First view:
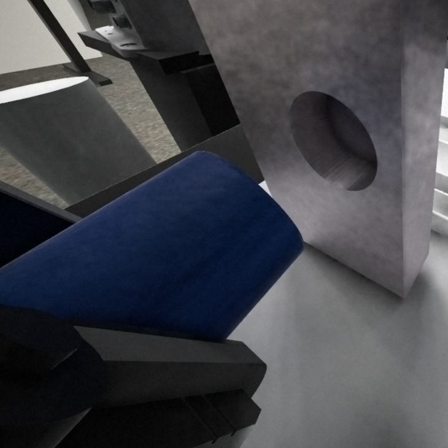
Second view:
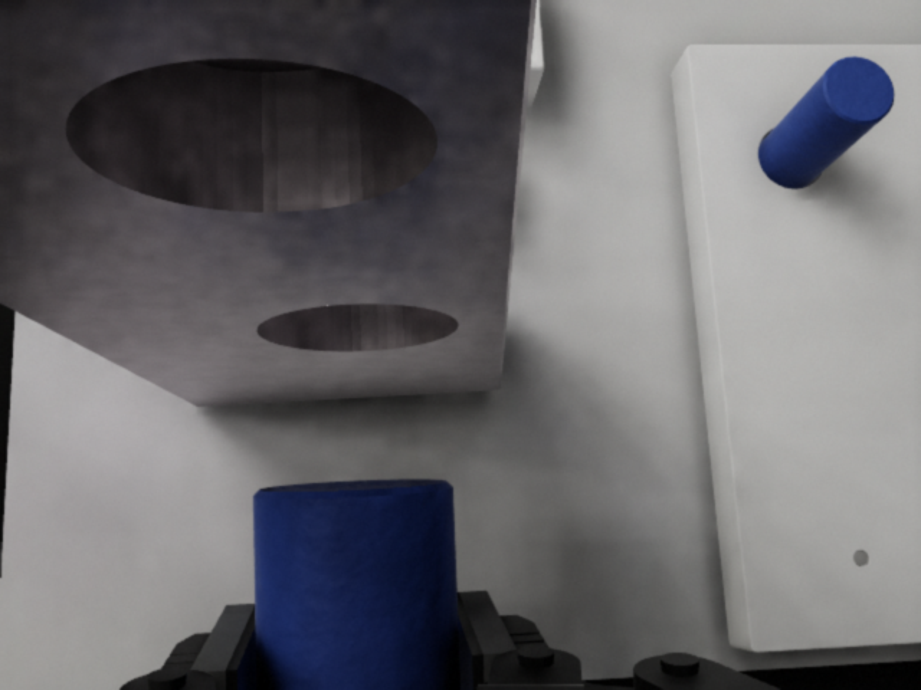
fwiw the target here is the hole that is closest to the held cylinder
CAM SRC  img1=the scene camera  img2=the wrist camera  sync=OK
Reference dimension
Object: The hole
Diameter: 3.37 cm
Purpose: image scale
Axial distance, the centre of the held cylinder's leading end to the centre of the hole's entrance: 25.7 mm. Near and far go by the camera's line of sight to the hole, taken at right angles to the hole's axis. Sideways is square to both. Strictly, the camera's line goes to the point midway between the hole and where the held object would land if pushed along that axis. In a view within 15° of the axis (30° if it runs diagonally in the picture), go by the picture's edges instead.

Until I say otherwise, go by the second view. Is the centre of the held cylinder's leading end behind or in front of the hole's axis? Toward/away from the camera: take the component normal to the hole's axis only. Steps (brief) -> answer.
The second view: leading end at [353, 485], hole at [358, 330]
The first view: leading end at [253, 203], hole at [330, 145]
Let g be the gap along the axis, d the offset away from the second view's camera, and s the offset to the right in the second view
s ≈ -1.6 mm
In the second view it looks 25.6 mm out along the axis: 0.97 g + 0.23 d = 25.6
In the first view it looks 0.8 mm across the axis (down is positive): 0.7 d + 0.72 s = 0.8
Solving: g = 25.7 mm, d = 2.8 mm
So: behind
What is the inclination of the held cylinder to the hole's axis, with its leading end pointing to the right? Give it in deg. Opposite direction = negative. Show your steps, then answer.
Leading end at [353, 485]
30 mm back along its center line: [359, 670]
If it were straight, that would be at [359, 675]
The difference has a component of 0.1 px to the left
At about 6.27 px/mm, that's 0.1 / 6.27 = 0.0 mm
Its rear end leans asin(0.0 / 30) = 0° that way
So: 0
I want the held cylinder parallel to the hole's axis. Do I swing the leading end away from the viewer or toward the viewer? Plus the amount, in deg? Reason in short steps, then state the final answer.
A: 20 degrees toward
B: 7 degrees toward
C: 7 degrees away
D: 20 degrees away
Leading end at [353, 485]
30 mm back along its center line: [359, 670]
If it were straight, that would be at [359, 675]
The difference has a component of 2.6 px away from the viewer
At about 0.67 px/mm, that's 2.6 / 0.67 = 3.9 mm
Its rear end leans asin(3.9 / 30) = 7° that way, so its leading end points toward the viewer
So: C
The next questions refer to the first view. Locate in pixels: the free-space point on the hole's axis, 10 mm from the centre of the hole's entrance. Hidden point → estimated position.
[305, 163]
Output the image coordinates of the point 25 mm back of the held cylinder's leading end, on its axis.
[135, 303]
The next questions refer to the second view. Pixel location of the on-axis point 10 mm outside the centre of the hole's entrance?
[360, 388]
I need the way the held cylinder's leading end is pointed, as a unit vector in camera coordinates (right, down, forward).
[-0.04, -1.00, 0.09]
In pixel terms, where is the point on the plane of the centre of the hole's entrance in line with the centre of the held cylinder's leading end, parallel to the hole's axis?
[349, 334]
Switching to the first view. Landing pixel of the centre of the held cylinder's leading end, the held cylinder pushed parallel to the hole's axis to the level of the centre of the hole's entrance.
[327, 151]
